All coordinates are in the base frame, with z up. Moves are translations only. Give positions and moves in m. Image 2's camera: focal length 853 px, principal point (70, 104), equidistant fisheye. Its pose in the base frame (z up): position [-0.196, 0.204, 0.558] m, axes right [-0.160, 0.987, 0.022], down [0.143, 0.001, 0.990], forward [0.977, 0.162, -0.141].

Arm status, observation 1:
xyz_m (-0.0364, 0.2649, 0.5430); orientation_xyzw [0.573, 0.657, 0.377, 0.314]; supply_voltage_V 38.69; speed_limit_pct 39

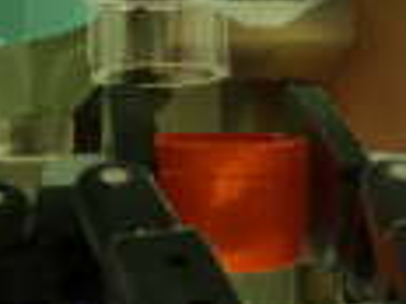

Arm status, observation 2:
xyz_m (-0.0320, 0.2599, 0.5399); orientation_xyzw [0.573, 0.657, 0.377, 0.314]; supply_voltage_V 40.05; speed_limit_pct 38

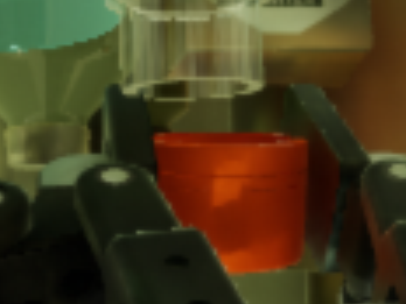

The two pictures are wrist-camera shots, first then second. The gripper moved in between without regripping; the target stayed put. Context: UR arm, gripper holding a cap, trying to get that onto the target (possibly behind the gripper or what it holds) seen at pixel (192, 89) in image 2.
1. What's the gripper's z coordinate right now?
0.5399
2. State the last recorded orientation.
[0.573, 0.657, 0.377, 0.314]
